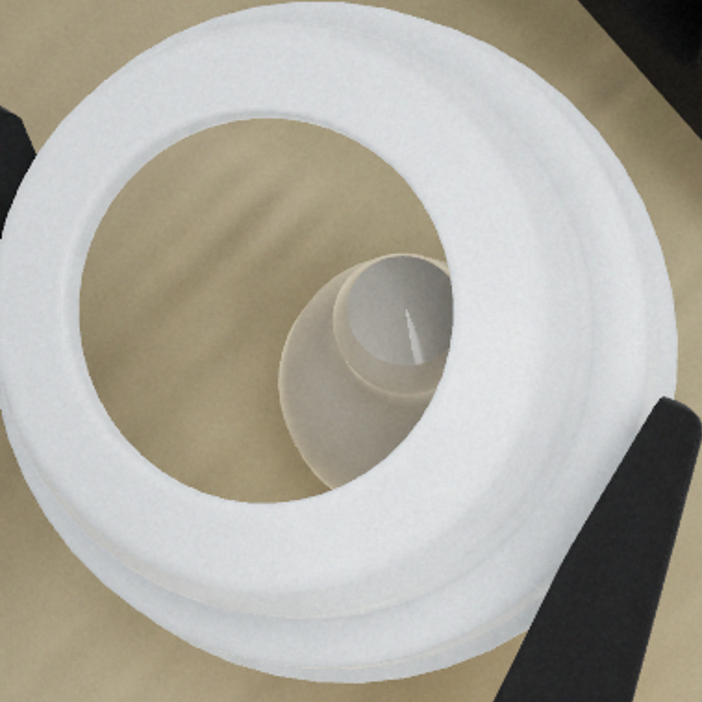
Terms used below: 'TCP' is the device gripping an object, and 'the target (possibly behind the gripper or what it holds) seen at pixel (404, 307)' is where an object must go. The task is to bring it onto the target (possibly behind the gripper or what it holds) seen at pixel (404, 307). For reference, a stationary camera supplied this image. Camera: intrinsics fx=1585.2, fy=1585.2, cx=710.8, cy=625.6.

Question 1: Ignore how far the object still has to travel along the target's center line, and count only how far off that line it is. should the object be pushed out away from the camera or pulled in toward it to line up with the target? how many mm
pushed out away from the camera, 5.5 mm
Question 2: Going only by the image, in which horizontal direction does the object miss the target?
Leftward
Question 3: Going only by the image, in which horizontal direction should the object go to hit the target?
Rightward
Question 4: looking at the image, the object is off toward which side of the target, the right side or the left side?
the left side
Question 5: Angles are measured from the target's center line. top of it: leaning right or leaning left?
left
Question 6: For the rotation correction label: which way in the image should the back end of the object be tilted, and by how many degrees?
Right, 12°
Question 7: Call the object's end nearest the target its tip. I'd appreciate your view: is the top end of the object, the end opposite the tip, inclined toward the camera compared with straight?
Yes
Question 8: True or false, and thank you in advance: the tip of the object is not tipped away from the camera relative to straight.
False
